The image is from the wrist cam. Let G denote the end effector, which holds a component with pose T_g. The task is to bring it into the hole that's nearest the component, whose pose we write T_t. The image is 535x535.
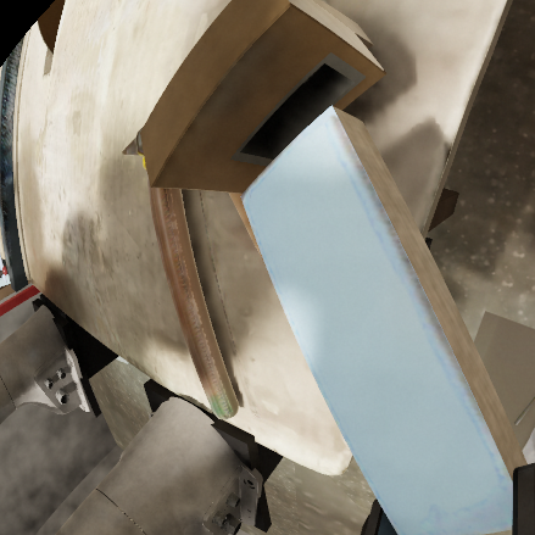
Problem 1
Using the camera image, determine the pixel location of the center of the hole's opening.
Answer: [296, 115]
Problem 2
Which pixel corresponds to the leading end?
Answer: [299, 157]
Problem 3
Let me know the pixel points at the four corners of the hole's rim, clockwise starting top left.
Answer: [324, 63], [356, 83], [275, 160], [239, 152]
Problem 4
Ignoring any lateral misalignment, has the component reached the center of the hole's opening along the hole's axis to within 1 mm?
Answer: No
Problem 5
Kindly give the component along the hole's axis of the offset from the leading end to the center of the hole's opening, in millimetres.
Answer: 32
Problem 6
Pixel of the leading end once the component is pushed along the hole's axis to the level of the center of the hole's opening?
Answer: [272, 105]
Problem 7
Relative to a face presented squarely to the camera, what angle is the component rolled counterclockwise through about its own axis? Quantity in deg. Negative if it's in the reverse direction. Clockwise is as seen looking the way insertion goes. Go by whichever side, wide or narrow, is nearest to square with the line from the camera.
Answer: 33.1
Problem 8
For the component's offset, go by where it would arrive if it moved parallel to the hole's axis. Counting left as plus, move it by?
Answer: -7 mm
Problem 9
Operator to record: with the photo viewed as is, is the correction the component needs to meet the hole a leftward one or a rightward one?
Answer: Rightward
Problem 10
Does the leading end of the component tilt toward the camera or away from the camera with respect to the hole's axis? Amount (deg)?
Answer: 0.7 degrees toward
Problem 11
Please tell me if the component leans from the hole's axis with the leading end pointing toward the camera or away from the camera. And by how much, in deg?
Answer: 0.7 degrees toward
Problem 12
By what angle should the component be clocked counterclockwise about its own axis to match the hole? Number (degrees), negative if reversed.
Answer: -1.0
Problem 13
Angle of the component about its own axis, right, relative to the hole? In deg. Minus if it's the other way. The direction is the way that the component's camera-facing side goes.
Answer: -1.0
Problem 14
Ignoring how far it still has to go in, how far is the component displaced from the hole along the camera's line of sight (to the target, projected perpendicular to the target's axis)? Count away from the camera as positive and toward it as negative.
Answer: -14 mm
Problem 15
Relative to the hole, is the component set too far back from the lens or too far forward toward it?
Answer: Too far forward toward the lens, 14 mm.
